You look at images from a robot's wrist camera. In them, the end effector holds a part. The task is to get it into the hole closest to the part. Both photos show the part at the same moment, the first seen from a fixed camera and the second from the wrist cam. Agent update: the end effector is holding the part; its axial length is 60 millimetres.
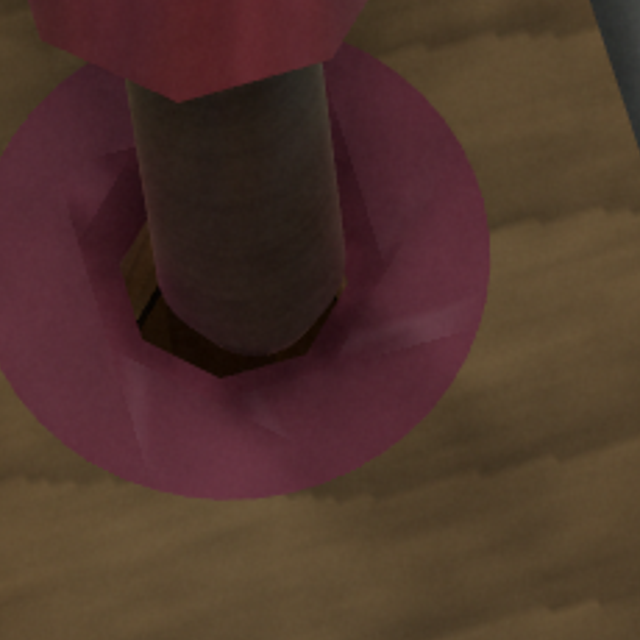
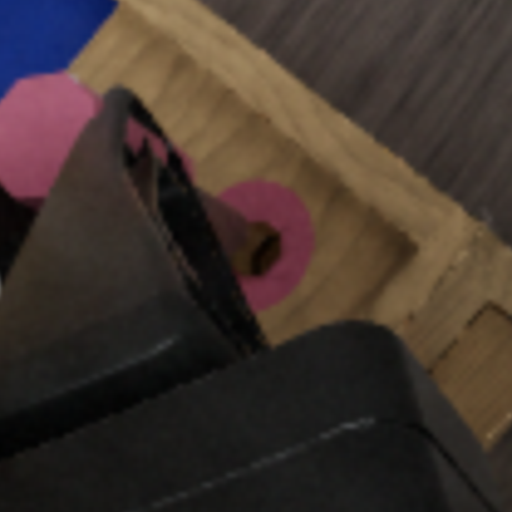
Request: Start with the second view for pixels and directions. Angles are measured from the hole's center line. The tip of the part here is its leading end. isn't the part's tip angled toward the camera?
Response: no

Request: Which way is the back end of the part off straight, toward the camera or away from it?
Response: Toward the camera, by 6.4°.

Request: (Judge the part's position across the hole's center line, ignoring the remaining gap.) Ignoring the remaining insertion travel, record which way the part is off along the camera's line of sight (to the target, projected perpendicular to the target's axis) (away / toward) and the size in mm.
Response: Away, 2.8 mm

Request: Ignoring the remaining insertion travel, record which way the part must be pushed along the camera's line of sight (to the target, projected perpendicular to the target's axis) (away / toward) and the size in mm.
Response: Toward, 2.8 mm
